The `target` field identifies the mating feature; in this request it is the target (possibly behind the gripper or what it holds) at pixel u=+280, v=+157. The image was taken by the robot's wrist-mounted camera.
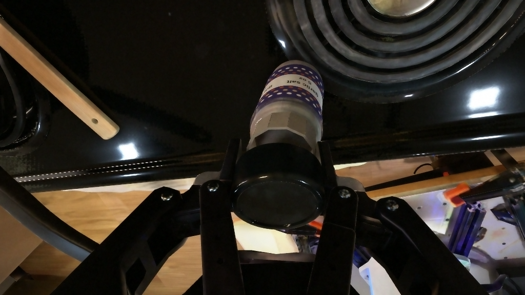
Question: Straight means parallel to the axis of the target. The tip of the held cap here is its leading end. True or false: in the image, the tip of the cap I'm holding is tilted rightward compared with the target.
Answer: False

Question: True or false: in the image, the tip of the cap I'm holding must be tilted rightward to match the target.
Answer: True

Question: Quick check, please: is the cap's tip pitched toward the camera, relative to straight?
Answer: Yes

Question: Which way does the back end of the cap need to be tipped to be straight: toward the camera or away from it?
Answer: The back end needs to be tipped toward the camera.
